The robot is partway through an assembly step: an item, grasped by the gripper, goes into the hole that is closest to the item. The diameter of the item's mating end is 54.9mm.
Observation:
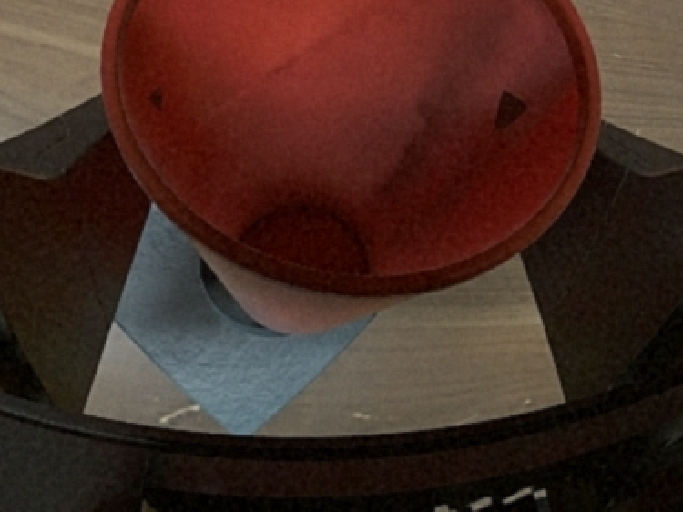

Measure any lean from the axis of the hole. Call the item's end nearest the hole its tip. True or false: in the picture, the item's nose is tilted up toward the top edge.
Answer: False
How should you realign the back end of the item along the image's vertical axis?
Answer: Tilt it down
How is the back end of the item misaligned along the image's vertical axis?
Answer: Tilted up
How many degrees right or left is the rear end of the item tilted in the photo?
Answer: 6.0° left.
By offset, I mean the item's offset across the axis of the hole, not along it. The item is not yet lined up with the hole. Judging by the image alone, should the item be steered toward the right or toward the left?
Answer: Toward the left
